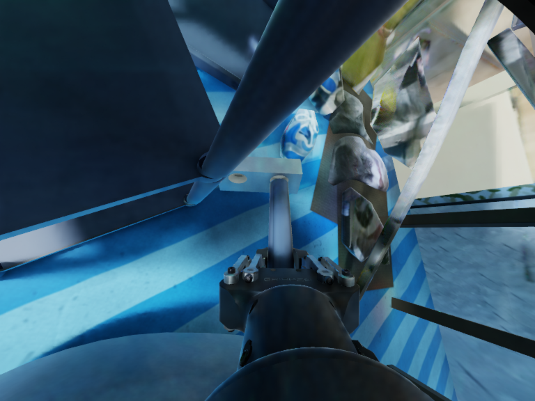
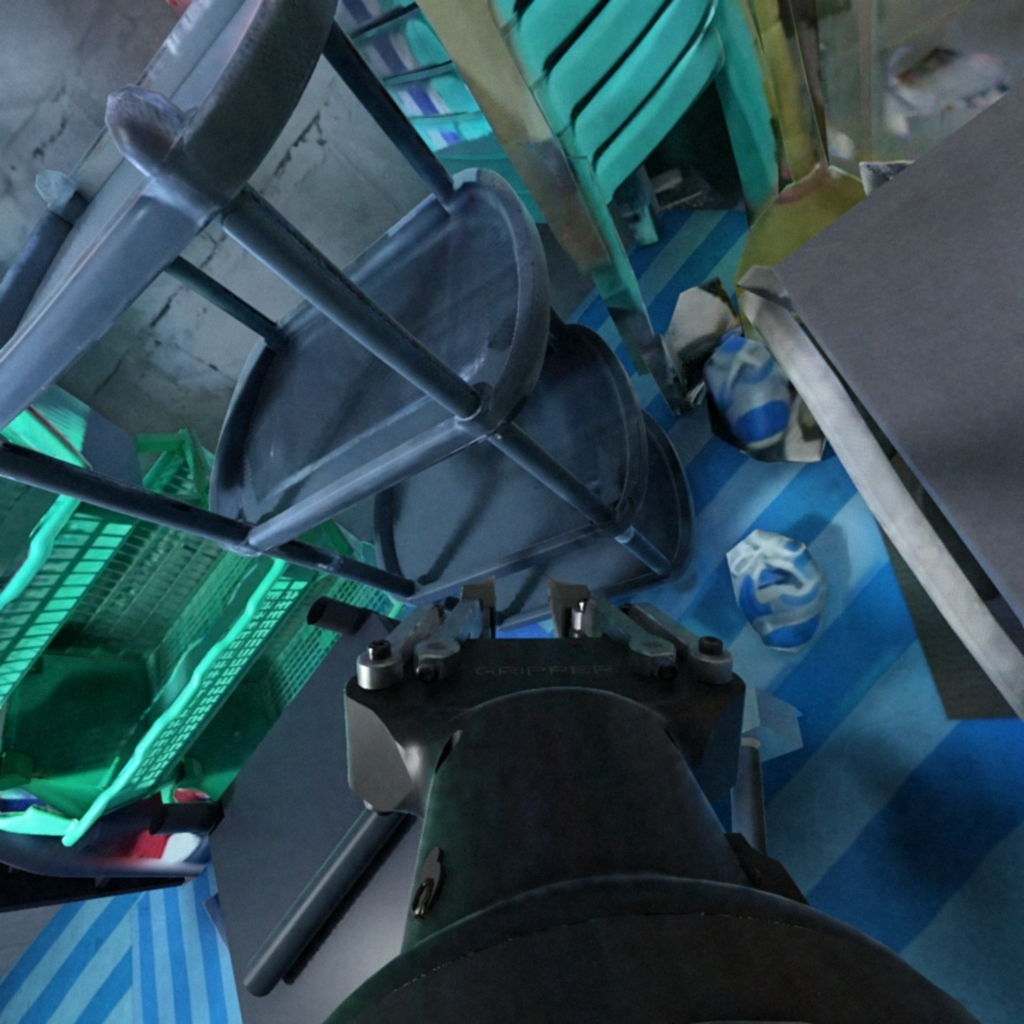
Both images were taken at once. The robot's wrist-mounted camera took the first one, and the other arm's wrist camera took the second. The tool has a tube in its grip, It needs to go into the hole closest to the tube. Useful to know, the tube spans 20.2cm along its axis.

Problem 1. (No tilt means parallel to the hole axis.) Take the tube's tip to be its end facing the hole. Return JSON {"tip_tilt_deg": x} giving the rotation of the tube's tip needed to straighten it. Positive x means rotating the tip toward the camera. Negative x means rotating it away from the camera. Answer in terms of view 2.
{"tip_tilt_deg": 3}
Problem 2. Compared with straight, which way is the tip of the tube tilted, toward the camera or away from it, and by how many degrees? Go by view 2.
Away from the camera, 3°
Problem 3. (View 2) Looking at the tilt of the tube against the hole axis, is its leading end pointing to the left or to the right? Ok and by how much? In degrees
right, 4 degrees
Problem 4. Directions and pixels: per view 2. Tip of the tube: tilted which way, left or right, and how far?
4° to the right
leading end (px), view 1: (279, 183)
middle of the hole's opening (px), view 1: (279, 180)
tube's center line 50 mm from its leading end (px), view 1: (279, 203)
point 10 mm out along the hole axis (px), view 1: (279, 184)
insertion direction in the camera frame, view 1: [0.03, -0.77, 0.63]
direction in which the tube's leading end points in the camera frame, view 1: [0.03, -0.72, 0.70]
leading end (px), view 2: (744, 752)
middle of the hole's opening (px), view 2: (744, 745)
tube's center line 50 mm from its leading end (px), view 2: (747, 803)
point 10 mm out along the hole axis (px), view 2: (745, 754)
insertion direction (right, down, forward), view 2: [0.22, -0.63, 0.74]
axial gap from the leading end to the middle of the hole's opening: 8.2 mm
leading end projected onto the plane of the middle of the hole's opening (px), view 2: (743, 745)
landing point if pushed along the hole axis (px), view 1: (278, 180)
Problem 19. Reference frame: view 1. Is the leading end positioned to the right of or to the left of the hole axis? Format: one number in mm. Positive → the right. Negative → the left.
-0.6
